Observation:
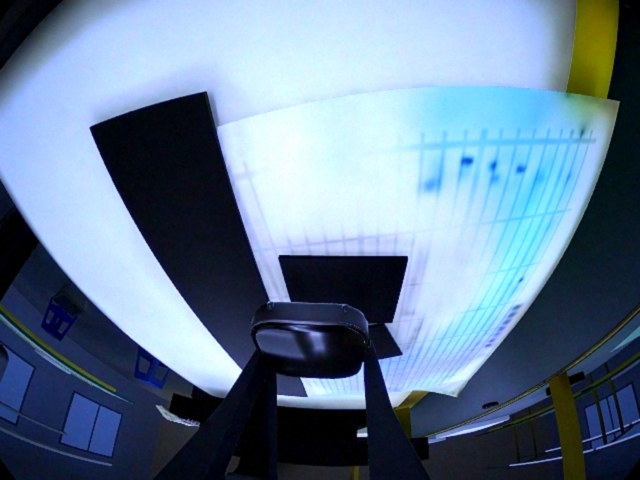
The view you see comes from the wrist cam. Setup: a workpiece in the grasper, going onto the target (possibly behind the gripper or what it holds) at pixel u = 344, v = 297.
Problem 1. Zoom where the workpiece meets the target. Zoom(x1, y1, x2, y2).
zoom(110, 90, 500, 480)
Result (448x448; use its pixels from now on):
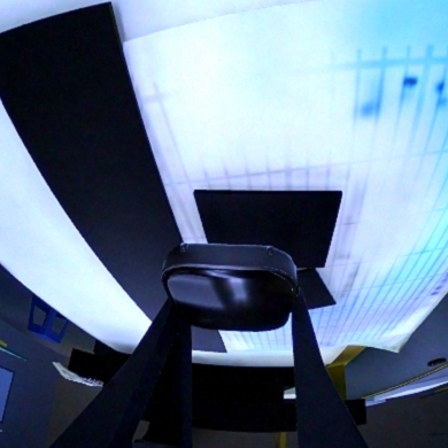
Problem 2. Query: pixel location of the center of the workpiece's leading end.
(232, 277)
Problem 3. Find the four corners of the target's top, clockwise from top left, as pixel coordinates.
(192, 192), (348, 193), (324, 268), (211, 267)
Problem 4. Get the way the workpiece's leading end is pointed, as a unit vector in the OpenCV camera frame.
[0.06, -0.65, 0.75]
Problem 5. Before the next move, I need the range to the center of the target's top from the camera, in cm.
12.4 cm
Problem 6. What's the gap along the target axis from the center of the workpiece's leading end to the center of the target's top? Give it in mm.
21 mm
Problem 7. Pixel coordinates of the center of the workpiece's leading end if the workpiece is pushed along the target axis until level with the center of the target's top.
(236, 229)
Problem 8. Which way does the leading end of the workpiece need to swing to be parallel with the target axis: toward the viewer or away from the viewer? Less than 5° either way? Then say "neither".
neither
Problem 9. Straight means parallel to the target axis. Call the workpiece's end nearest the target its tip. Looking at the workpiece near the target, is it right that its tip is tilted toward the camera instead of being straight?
No
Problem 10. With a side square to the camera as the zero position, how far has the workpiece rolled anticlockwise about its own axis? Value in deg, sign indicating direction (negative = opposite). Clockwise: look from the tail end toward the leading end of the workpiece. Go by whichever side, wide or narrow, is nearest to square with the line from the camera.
5
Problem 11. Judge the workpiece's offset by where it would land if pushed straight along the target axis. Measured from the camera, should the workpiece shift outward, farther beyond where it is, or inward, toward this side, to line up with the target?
Outward
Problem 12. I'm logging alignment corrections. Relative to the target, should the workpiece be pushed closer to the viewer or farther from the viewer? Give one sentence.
It should be pushed farther from the viewer.
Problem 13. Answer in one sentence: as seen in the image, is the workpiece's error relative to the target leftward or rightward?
Its error is leftward.
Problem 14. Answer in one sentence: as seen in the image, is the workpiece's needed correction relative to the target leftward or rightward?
Its needed correction is rightward.
